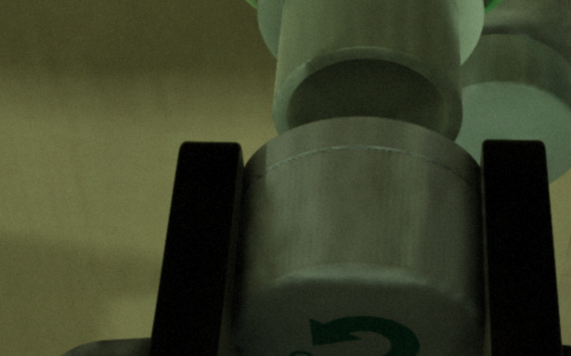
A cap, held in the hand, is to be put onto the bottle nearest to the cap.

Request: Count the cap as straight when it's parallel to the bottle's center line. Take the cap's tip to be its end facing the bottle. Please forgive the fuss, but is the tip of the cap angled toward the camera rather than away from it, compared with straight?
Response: Yes
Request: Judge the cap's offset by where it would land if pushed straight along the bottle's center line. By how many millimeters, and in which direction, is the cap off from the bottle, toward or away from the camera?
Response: 1.7 mm toward the camera
